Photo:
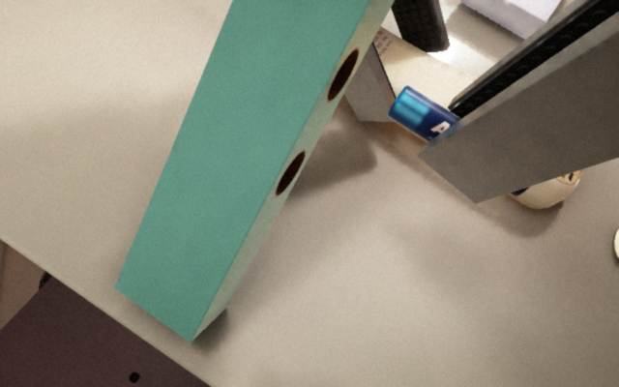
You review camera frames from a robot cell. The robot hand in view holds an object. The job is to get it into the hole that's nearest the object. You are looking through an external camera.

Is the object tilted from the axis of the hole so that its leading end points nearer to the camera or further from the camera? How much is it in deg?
2 degrees nearer
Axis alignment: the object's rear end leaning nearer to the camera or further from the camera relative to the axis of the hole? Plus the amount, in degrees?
2 degrees further
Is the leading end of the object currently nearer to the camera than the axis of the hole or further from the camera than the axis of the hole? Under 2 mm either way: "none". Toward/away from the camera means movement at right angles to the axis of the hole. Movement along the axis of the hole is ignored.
Further
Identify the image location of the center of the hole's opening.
[343, 75]
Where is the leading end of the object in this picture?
[396, 99]
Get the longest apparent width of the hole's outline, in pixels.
59
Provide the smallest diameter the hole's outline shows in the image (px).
12
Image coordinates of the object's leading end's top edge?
[406, 84]
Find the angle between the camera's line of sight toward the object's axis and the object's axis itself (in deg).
87
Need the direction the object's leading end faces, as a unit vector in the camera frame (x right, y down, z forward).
[-0.83, -0.55, 0.10]
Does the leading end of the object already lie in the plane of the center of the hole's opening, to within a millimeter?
No
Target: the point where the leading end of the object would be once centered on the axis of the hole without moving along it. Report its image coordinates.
[391, 103]
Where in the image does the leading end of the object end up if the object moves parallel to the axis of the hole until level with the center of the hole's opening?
[349, 72]
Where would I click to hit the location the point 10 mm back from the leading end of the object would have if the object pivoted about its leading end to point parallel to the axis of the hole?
[426, 117]
